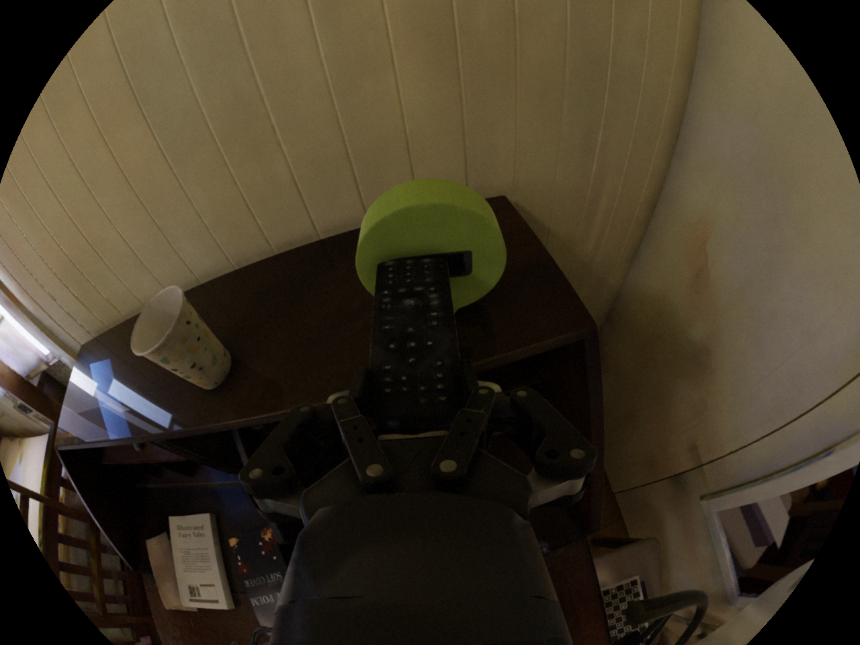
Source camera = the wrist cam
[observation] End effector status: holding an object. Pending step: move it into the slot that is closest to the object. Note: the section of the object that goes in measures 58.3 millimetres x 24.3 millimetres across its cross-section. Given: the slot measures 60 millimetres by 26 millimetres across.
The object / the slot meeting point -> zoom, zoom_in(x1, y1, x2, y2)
zoom_in(280, 190, 560, 470)
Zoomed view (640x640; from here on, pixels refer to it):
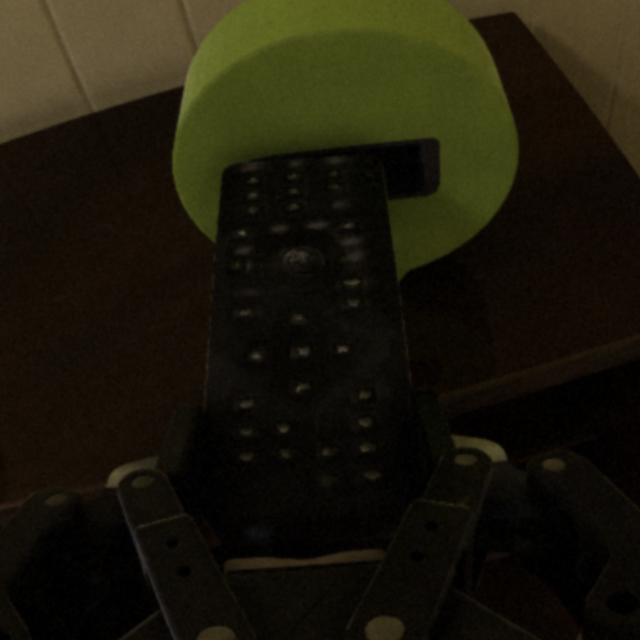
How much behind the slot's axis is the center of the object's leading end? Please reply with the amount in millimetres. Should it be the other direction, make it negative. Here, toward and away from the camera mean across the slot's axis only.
-4
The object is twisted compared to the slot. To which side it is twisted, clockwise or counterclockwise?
Clockwise
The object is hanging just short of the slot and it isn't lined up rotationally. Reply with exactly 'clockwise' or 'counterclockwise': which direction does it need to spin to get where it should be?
counterclockwise
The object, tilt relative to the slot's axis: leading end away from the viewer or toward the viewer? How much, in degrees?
1.1° away
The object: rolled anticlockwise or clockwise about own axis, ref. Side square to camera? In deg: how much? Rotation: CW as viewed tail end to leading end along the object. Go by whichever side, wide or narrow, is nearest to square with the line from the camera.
3.3° anticlockwise
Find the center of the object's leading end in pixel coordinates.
(303, 178)
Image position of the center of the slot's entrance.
(347, 176)
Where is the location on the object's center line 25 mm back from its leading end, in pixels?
(304, 227)
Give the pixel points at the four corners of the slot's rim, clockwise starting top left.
(263, 161), (424, 143), (426, 192), (275, 208)
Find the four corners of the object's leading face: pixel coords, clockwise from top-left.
(227, 162), (375, 152), (375, 195), (236, 204)
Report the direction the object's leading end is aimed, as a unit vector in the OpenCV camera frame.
[-0.05, -0.80, 0.60]
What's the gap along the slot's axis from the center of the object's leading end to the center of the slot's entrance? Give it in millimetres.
4 mm
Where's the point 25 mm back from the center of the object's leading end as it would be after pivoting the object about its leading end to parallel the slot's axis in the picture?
(304, 228)
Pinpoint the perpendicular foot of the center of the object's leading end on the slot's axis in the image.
(347, 184)
